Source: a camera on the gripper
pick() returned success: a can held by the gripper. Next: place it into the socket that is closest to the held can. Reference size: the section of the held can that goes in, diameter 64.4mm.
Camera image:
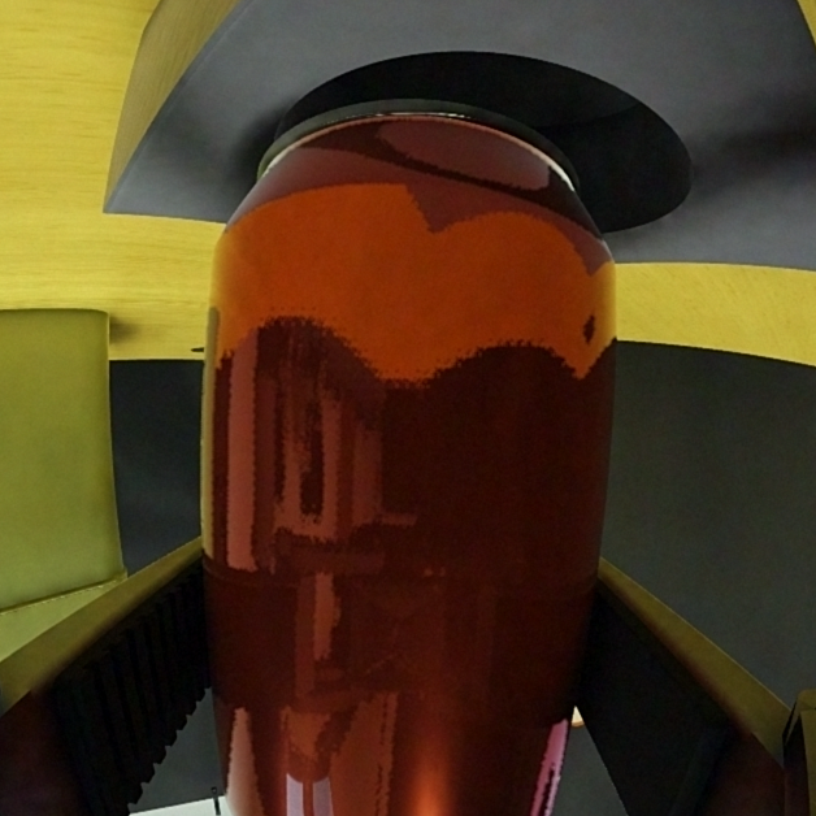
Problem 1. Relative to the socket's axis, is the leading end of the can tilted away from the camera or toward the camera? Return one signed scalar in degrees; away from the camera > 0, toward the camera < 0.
+4.1
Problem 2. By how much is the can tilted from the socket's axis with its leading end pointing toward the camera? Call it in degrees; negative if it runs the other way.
-4.1
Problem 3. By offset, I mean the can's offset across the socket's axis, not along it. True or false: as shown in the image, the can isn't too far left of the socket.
False
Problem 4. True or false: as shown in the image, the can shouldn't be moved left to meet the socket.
True
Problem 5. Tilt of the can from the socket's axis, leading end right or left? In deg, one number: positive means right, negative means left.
-1.2
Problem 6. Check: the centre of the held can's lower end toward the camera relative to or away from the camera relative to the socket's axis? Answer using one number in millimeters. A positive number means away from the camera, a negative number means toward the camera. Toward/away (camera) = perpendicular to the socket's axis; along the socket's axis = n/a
+2.9
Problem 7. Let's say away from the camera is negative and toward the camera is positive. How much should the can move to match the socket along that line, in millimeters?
+2.9 mm
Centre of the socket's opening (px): (483, 170)
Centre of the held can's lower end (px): (418, 187)
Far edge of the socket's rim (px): (470, 233)
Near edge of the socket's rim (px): (506, 53)
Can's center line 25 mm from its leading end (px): (411, 316)
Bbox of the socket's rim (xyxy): [274, 52, 691, 236]
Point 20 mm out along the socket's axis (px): (477, 274)
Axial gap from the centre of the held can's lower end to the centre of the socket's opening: 3.0 mm
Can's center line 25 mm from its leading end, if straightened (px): (409, 318)
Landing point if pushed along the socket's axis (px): (419, 172)
